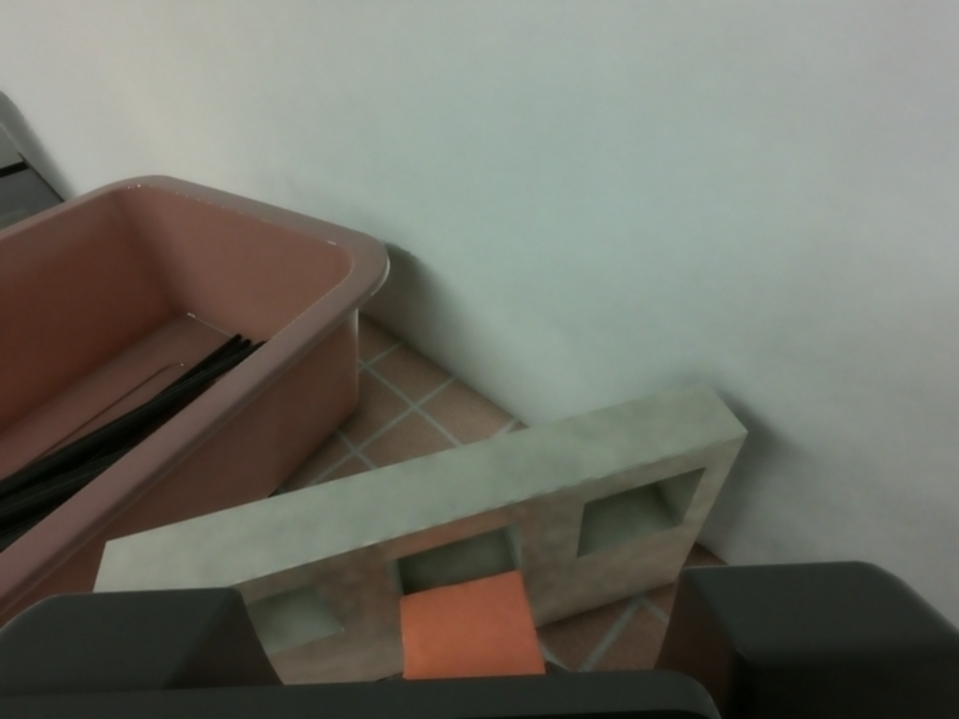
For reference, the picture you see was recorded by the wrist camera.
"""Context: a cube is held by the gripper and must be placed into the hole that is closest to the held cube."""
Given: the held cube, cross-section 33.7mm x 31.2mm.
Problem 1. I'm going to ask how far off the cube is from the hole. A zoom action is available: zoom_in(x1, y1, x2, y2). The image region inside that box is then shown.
zoom_in(340, 469, 590, 719)
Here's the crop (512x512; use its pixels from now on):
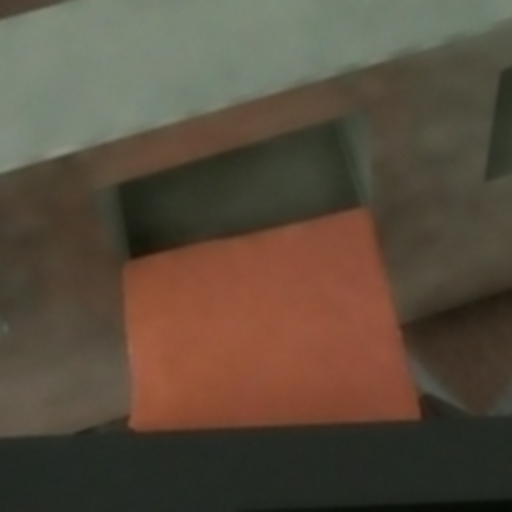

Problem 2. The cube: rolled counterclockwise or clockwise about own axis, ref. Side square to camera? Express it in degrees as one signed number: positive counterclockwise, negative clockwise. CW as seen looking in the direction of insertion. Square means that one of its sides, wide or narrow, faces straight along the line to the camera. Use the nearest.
3

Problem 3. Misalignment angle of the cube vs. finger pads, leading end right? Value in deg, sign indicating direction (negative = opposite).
-8

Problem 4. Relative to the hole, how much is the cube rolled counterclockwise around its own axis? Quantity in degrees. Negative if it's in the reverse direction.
1

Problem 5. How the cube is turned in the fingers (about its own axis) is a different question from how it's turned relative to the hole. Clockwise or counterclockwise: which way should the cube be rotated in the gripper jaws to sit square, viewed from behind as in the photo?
Clockwise

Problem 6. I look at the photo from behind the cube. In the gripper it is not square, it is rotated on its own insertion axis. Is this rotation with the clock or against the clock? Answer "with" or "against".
against

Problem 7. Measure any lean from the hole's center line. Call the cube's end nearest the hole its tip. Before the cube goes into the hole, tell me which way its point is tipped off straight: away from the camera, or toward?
Away

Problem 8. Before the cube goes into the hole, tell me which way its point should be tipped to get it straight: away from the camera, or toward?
Toward

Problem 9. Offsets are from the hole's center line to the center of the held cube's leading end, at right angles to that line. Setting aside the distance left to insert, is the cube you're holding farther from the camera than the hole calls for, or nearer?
Farther

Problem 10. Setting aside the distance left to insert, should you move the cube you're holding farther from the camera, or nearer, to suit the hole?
Nearer

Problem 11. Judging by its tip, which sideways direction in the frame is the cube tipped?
Right

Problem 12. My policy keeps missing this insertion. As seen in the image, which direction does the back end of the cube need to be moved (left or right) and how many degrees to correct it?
Right, 5 degrees

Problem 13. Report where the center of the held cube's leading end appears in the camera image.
x=261, y=288

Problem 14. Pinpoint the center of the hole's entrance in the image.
x=244, y=205

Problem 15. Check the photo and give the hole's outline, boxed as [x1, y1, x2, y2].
[87, 107, 372, 292]

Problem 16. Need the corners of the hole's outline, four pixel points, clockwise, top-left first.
x=87, y=191, x=369, y=107, x=372, y=217, x=134, y=292

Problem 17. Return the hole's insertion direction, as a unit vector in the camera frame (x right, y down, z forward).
[-0.27, -0.66, 0.70]

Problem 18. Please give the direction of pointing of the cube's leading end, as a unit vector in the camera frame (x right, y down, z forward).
[-0.16, -0.57, 0.80]

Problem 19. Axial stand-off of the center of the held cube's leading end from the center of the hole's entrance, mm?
4.6 mm

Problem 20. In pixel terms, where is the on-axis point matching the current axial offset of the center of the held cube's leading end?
x=252, y=238

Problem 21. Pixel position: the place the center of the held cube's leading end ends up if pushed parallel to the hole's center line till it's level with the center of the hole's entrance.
x=253, y=256
